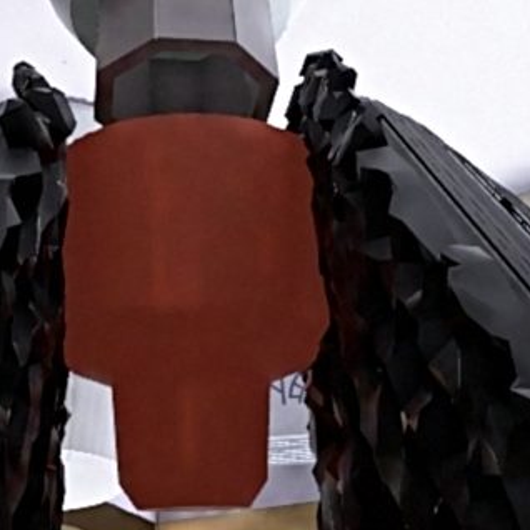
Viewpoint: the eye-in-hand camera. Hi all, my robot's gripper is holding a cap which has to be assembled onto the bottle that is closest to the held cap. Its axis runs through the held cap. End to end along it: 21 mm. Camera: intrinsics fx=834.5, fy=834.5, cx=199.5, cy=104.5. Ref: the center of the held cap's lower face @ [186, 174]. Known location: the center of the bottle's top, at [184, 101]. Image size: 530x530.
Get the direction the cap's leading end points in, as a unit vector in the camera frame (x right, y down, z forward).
[-0.03, -0.88, 0.47]
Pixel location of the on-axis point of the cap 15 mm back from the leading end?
[191, 399]
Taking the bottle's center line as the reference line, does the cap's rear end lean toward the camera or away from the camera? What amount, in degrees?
11° away
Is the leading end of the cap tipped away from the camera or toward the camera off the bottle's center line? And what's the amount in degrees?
11° toward
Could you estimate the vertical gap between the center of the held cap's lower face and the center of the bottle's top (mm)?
6.5
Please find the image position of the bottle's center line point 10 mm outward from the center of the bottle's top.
[187, 216]
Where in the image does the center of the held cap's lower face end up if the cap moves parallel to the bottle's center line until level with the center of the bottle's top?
[184, 103]
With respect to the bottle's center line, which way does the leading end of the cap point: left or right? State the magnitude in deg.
1° right
